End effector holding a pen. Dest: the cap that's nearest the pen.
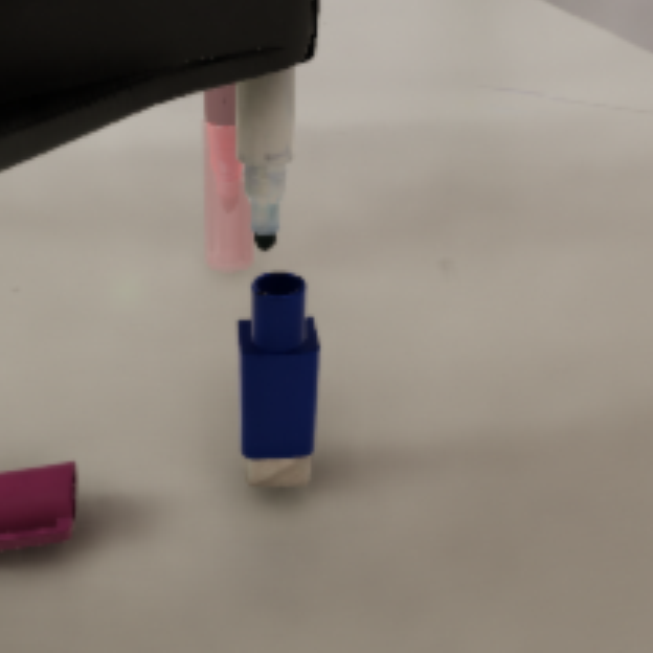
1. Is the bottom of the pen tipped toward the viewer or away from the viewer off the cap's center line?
toward
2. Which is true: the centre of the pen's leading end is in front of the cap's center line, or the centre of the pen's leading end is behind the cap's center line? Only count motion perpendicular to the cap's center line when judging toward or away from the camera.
behind
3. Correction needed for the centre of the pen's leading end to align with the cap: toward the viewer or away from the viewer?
toward
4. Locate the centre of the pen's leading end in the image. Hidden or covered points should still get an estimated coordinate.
[265, 249]
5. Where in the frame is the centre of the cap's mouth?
[278, 284]
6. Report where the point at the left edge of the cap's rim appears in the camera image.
[256, 284]
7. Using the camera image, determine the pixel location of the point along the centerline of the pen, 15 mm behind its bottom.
[265, 162]
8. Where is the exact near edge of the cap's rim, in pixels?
[279, 295]
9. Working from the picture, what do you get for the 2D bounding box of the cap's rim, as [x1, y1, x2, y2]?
[256, 273, 301, 295]
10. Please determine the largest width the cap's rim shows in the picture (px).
45 px
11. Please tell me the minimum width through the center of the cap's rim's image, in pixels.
22 px
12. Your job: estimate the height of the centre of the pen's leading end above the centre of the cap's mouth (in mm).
5 mm
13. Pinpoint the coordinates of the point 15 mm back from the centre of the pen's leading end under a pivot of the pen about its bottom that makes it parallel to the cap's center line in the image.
[264, 165]
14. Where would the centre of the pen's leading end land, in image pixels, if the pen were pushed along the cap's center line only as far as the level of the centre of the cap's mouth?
[265, 277]
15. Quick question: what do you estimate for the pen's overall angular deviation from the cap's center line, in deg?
5°
